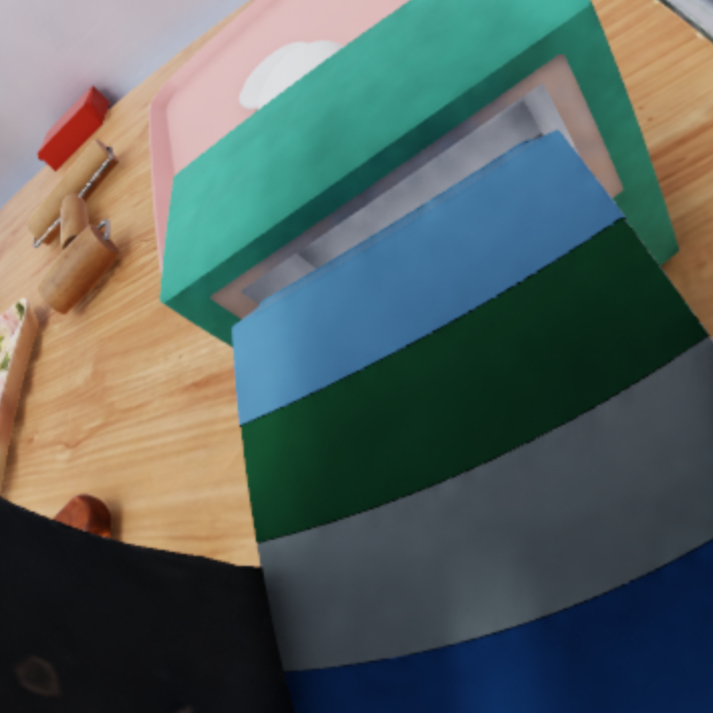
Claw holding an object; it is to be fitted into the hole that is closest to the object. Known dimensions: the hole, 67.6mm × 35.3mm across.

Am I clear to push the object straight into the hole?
Not yet. Tilt the object's tail end 3.0° right and 3.7° to the near side, pivoting on its leading end. Shift the object 3.1 mm right and 3.5 mm to the far side. Then slide it straight in.

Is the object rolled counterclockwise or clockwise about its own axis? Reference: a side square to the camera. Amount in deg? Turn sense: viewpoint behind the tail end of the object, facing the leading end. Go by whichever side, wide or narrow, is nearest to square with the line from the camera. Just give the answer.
counterclockwise, 18.3°
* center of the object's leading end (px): (422, 263)
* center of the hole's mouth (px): (432, 246)
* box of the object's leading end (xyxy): [247, 127, 584, 357]
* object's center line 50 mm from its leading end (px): (525, 529)
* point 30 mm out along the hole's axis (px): (491, 369)
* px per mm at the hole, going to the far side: 3.5
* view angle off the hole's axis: 47.0°
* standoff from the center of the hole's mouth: 6.3 mm
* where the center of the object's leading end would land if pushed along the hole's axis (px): (412, 241)
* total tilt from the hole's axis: 4.8°
